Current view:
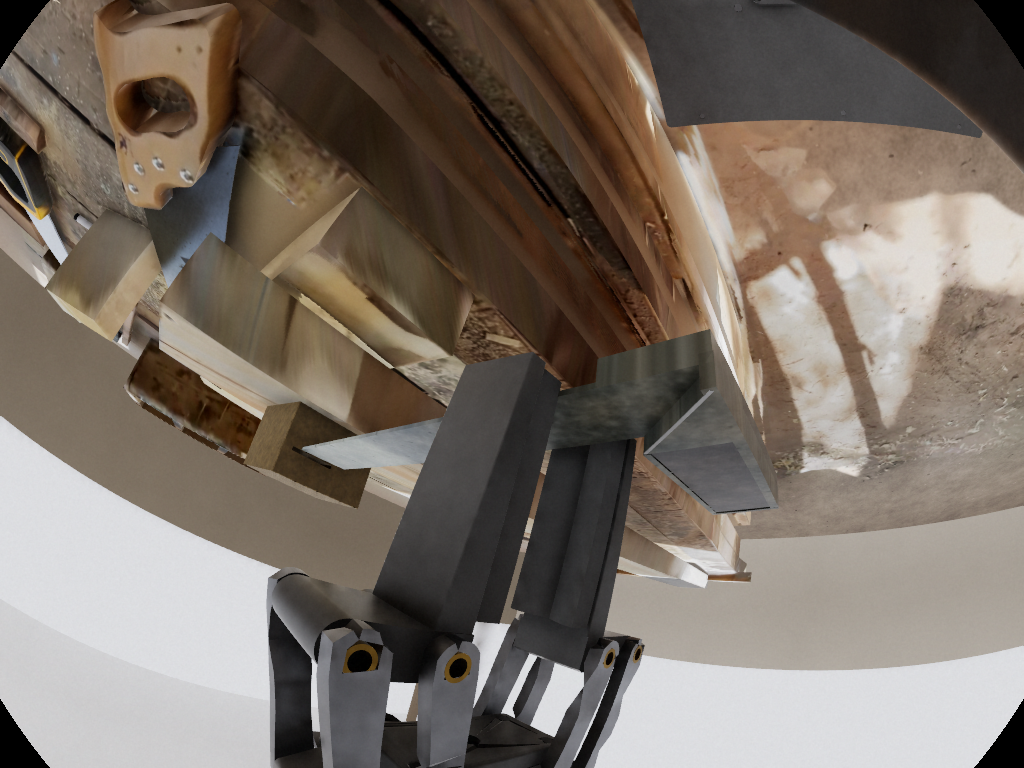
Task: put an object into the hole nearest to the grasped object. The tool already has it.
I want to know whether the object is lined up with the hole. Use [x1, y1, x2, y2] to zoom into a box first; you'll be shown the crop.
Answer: [260, 350, 490, 580]
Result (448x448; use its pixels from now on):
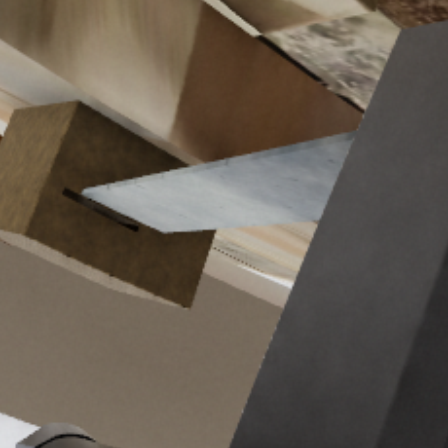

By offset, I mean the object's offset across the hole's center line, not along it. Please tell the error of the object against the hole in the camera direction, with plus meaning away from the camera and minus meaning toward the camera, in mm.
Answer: -1.9 mm

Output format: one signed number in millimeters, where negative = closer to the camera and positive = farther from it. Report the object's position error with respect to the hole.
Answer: -1.9

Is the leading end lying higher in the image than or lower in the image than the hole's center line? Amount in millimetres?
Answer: 0.4 mm higher

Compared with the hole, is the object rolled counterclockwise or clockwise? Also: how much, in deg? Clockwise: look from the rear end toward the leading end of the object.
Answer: 0 degrees

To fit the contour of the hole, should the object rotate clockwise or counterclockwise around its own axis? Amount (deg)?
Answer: 0 degrees

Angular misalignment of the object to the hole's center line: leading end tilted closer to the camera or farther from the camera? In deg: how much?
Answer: 6 degrees farther

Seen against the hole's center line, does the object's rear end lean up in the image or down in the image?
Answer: Up

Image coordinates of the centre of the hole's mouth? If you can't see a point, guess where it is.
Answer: [101, 210]

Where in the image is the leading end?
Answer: [124, 211]

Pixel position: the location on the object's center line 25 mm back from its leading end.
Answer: [160, 207]

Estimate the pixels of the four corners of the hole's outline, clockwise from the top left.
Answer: [64, 187], [139, 225], [137, 232], [61, 194]

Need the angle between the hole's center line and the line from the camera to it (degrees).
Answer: 27

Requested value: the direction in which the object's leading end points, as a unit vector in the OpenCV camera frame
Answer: [-0.75, 0.20, 0.64]

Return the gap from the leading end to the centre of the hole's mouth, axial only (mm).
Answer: 18.0

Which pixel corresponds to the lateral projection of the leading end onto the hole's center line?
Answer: [129, 213]

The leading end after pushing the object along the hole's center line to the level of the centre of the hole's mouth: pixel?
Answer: [96, 208]
